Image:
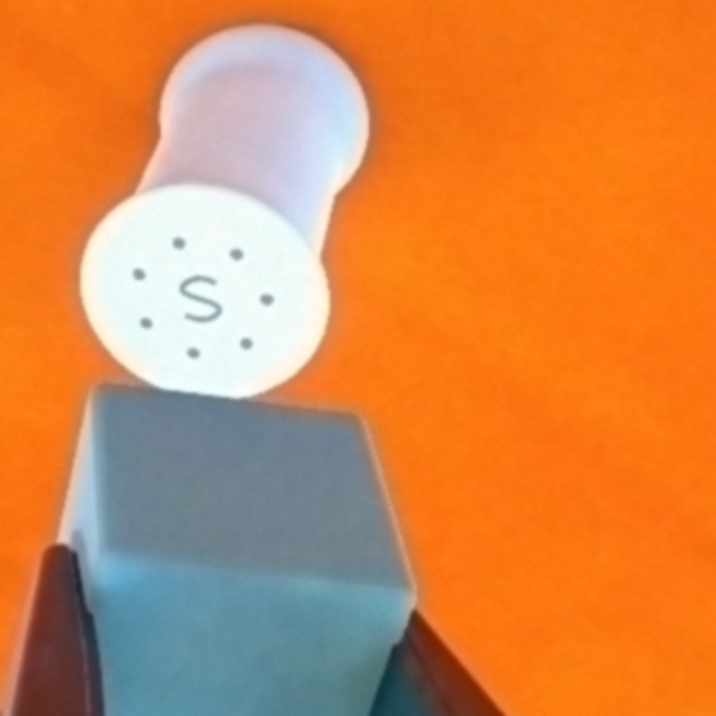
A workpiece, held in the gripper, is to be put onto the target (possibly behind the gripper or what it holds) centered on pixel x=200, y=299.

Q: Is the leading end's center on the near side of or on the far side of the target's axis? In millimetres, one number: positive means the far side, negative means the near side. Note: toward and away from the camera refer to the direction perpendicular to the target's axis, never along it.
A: -10

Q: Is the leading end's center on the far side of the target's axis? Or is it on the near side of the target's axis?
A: Near side

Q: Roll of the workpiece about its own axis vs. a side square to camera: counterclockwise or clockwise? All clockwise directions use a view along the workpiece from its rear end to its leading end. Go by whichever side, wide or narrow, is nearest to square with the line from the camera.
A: Clockwise

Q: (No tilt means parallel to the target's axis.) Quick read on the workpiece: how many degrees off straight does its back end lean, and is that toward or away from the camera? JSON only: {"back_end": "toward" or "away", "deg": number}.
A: {"back_end": "toward", "deg": 3}

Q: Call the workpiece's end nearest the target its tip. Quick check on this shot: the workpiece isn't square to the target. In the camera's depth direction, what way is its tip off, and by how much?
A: Away from the camera, 3°

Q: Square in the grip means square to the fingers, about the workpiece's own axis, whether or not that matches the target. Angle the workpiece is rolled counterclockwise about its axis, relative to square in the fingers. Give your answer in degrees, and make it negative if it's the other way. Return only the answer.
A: -2

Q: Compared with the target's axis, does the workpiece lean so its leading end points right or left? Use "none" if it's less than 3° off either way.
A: Left

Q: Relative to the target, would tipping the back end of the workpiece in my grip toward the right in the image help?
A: No

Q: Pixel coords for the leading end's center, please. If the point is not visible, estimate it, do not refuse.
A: (201, 496)

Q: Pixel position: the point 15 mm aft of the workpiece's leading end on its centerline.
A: (219, 616)

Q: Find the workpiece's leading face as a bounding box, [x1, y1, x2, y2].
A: [46, 373, 367, 607]

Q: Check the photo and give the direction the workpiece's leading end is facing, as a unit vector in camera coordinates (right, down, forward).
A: [-0.02, -0.53, 0.85]

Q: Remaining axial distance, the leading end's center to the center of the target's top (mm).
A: 46 mm

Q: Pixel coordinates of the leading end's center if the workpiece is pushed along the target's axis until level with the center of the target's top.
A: (274, 242)
